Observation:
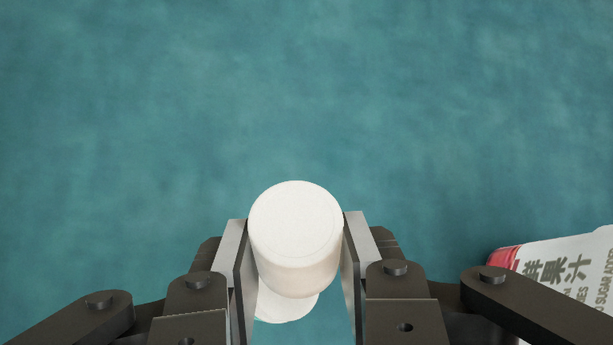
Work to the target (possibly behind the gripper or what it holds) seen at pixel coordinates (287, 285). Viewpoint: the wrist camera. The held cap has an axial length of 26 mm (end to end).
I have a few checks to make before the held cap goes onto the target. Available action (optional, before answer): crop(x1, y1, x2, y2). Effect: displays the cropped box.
crop(180, 145, 380, 345)
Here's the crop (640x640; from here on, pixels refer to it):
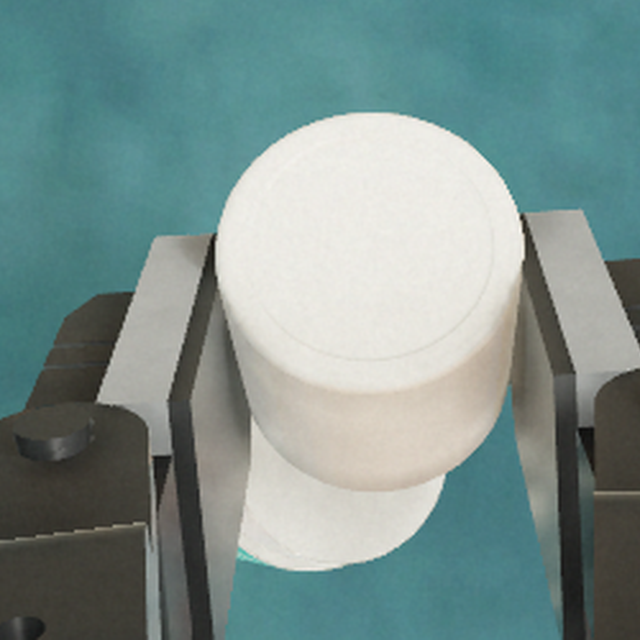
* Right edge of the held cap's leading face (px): (509, 351)
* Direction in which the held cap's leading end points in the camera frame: [0.01, 0.51, 0.86]
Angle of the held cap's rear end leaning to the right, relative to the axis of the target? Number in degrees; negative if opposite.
-15
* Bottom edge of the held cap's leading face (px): (374, 493)
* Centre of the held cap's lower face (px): (376, 361)
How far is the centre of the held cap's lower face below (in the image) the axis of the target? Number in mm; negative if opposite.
-8
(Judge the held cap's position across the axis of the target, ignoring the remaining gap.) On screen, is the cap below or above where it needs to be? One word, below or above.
above
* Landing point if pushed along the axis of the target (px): (345, 370)
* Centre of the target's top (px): (342, 450)
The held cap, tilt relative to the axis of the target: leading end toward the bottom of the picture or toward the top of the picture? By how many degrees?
17° down
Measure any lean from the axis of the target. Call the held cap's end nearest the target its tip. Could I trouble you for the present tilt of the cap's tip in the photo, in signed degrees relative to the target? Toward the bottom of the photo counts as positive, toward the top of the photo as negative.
+17°
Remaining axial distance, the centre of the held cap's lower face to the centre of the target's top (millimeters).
Can't tell exactly when looking along the axis: probably 2 to 21 mm. A side view would settle it.
